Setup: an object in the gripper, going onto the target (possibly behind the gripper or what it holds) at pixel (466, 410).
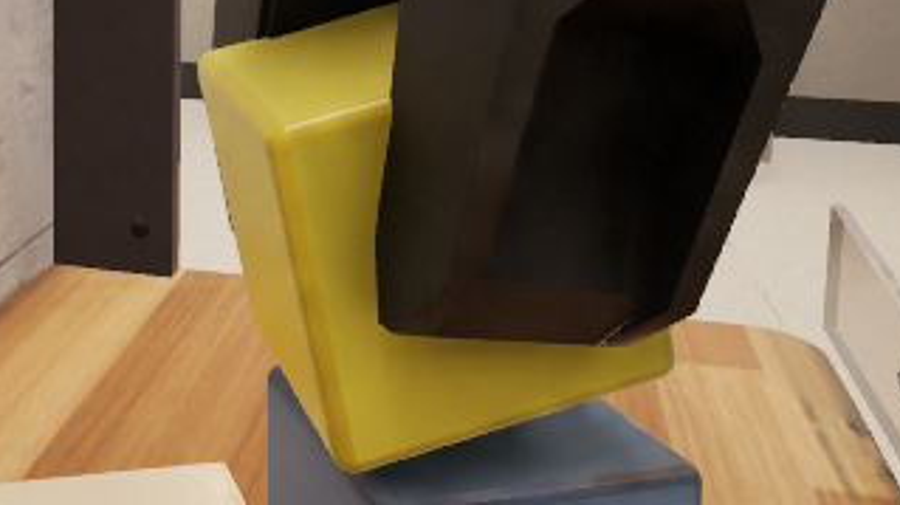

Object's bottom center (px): (447, 351)
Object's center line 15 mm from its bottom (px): (417, 198)
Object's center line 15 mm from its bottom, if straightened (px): (453, 190)
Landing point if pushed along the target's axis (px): (445, 411)

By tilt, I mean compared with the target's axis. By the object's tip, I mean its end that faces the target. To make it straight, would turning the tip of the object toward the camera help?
Yes

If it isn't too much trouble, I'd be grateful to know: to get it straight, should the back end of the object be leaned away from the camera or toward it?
Away

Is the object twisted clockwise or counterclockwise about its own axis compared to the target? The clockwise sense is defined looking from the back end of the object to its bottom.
Clockwise

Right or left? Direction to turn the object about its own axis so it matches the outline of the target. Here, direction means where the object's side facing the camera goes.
Right

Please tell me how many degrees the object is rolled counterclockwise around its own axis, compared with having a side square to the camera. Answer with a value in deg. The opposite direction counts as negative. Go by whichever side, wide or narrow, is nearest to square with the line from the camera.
17.1

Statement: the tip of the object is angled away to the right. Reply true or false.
true
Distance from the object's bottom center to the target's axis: 2 mm
